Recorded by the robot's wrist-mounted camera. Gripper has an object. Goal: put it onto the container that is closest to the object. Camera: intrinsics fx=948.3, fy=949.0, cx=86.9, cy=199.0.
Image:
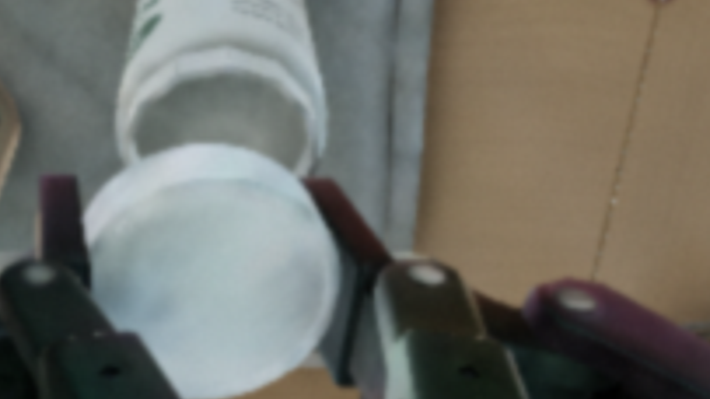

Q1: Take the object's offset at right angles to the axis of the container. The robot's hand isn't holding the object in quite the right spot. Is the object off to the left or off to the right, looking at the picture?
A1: It's off to the left.
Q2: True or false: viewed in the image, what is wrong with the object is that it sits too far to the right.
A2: False
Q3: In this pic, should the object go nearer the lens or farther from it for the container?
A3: Nearer
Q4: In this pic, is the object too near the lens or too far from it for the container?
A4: Too far
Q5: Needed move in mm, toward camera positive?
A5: 6.5 mm
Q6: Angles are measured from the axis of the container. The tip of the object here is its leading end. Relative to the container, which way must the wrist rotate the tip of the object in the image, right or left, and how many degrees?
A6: Right, 9 degrees
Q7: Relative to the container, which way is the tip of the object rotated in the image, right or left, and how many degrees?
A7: Left, 9 degrees
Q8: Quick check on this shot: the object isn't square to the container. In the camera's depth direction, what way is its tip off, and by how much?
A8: Away from the camera, 3°
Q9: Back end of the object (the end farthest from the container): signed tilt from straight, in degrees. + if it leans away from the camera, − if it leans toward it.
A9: -3°
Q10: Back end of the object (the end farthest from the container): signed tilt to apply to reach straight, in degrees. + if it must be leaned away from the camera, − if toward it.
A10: 3°
